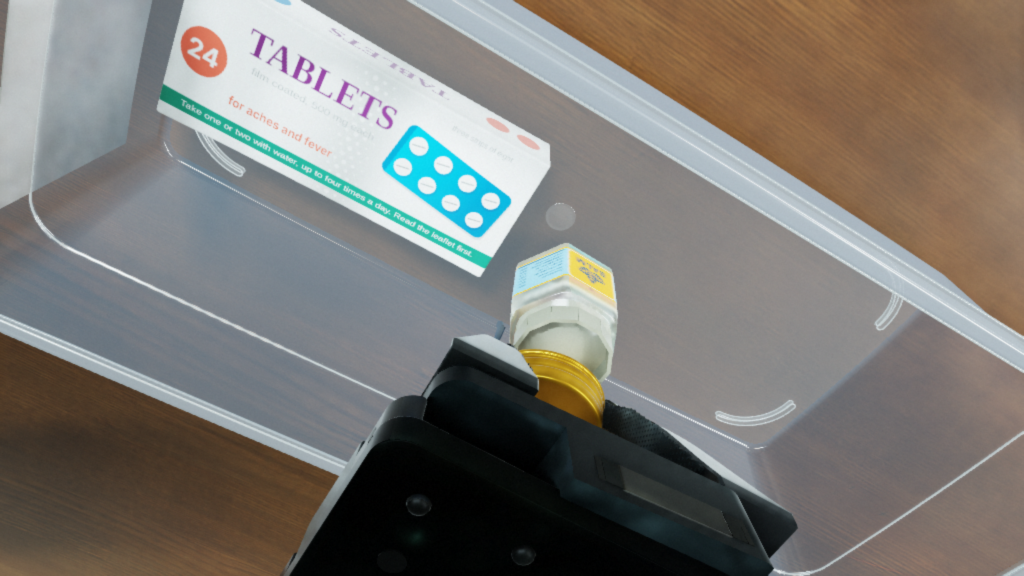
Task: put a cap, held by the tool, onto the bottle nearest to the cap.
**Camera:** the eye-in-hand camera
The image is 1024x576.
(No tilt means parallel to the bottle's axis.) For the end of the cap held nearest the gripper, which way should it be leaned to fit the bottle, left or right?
right
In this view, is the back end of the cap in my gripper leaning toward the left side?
Yes
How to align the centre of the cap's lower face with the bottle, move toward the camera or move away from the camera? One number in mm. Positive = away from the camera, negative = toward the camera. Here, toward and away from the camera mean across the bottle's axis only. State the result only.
1
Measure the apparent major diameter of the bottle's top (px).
100 px
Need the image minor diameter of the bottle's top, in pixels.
79 px
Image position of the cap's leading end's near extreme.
(540, 348)
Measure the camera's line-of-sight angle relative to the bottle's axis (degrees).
38°
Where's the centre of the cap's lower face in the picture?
(540, 397)
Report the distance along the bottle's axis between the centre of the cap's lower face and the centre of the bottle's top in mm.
21 mm
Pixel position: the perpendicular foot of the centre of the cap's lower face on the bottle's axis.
(561, 401)
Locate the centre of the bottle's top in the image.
(562, 360)
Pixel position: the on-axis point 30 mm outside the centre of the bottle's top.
(561, 420)
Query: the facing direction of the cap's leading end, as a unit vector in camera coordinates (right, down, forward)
[0.15, -0.58, 0.80]
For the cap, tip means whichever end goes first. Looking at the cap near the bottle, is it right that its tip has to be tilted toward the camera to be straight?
No
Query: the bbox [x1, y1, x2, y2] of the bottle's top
[512, 318, 612, 398]
